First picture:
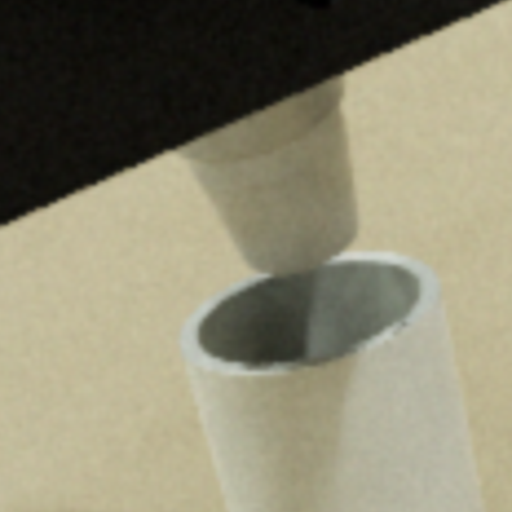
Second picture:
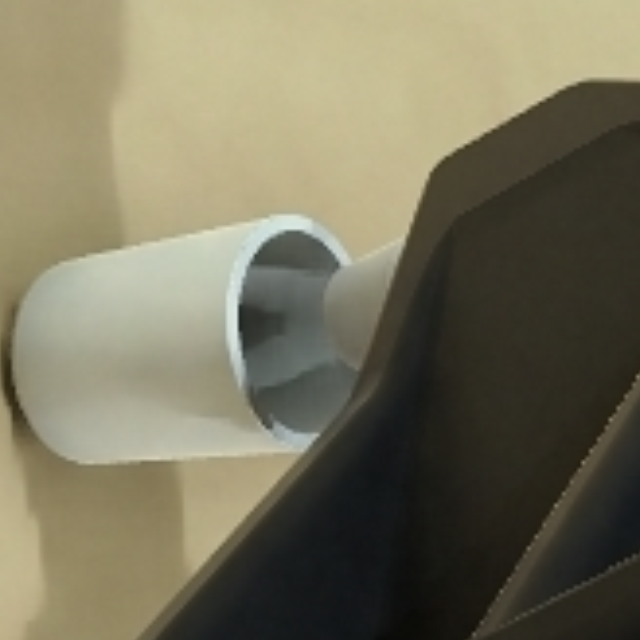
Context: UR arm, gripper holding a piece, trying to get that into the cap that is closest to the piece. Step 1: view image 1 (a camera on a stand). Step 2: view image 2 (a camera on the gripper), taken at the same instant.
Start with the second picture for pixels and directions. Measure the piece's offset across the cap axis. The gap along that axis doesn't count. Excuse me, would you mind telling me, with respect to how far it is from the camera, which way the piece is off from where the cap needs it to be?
Too far from the camera
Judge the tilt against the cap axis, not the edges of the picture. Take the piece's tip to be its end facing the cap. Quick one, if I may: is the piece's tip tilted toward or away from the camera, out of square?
Away
